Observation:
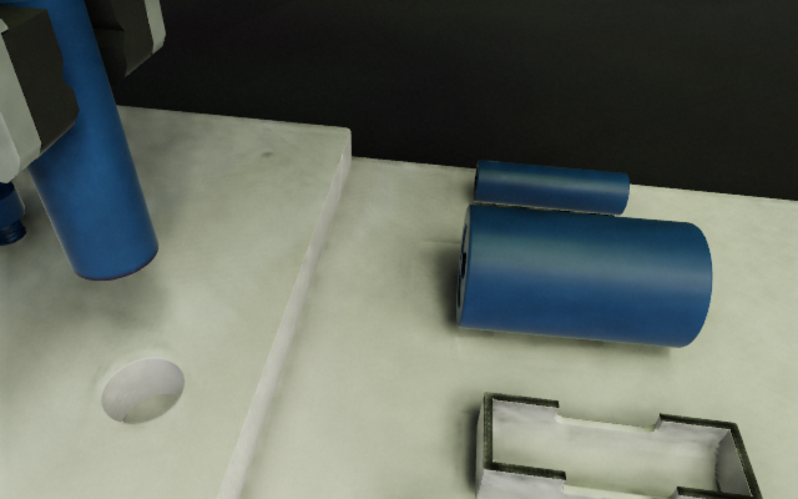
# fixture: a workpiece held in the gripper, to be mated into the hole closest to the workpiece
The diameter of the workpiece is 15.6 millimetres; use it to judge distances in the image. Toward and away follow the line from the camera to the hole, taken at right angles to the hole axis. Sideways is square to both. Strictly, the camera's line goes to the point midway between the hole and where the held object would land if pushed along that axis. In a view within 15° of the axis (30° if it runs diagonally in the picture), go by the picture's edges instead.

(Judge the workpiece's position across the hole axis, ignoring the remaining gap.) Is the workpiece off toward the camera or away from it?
away

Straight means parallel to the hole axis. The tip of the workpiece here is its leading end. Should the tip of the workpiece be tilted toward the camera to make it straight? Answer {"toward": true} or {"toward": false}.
{"toward": false}

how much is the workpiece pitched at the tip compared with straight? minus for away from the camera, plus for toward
+2°

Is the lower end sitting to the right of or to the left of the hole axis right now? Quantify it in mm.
4 mm right

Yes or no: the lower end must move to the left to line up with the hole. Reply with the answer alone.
yes
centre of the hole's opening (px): [143, 388]
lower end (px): [116, 254]
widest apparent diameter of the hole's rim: 86 px
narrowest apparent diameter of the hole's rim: 59 px
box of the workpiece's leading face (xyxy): [71, 229, 159, 282]
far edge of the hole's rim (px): [133, 361]
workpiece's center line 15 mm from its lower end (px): [91, 189]
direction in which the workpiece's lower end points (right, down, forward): [-0.02, 0.77, 0.64]
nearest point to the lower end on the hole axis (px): [99, 279]
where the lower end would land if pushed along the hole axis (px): [155, 363]
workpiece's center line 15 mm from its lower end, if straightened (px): [92, 190]
